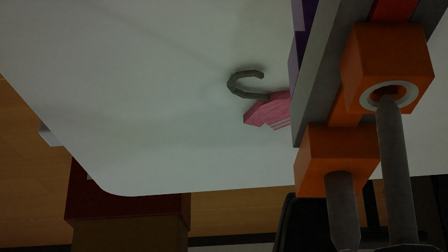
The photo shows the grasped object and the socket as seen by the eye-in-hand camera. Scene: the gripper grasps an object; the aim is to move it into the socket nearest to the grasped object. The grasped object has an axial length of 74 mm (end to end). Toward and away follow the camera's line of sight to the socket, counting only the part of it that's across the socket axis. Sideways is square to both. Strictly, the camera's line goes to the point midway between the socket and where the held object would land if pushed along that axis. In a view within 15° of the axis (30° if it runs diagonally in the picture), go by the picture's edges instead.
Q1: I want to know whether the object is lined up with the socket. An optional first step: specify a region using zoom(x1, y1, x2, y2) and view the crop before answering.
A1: zoom(248, 40, 448, 240)
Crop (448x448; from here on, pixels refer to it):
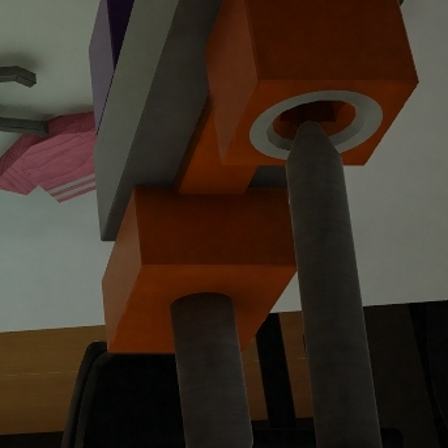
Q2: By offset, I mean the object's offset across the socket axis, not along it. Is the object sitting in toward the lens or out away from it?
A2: in
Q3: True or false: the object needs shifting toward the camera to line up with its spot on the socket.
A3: False
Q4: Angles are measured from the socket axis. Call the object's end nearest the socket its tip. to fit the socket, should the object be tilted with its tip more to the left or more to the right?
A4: left
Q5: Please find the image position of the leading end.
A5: [308, 124]
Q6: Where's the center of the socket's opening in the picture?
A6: [315, 126]
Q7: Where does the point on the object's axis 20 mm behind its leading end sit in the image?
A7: [329, 288]
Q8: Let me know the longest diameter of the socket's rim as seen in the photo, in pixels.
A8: 91
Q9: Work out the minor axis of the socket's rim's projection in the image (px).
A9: 44
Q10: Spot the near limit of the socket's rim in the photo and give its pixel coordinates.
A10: [310, 103]
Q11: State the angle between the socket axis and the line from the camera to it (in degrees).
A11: 59
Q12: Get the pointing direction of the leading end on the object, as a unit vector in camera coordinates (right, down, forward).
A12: [0.04, -0.87, 0.49]
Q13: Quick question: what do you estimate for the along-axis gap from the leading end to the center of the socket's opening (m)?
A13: 0.0027
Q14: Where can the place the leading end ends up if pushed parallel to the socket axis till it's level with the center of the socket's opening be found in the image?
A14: [304, 103]
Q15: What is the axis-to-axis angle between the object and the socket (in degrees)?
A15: 3
